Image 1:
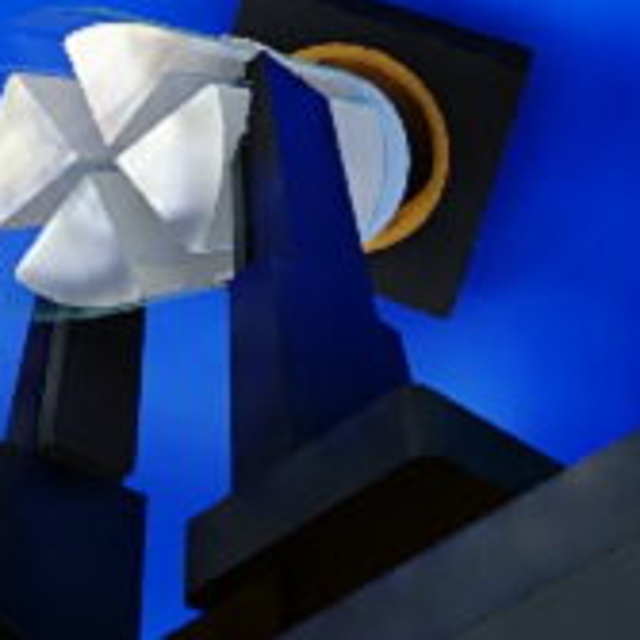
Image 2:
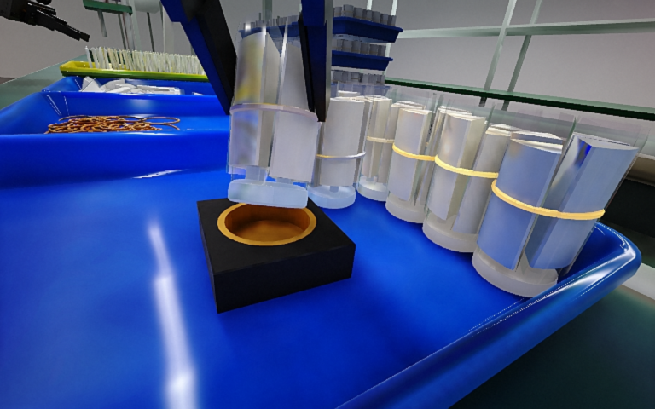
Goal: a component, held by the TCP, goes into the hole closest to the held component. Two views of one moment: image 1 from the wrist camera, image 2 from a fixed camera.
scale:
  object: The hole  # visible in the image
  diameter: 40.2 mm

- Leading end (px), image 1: (331, 161)
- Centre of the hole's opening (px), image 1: (341, 149)
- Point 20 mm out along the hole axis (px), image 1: (317, 182)
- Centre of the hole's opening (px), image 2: (268, 218)
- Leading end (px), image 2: (267, 204)
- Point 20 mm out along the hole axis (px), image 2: (268, 180)
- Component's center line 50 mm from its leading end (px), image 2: (279, 97)
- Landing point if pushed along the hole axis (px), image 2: (268, 218)
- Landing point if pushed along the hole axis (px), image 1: (339, 149)
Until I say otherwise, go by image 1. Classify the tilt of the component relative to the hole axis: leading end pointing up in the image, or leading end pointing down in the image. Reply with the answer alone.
Down
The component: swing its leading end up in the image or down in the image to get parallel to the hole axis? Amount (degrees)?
Up, 18°
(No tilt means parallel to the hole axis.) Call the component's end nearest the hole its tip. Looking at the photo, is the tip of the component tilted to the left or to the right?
To the right.
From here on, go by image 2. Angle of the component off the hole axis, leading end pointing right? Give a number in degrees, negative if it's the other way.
-6
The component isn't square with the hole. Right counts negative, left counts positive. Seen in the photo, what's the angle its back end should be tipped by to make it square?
6°
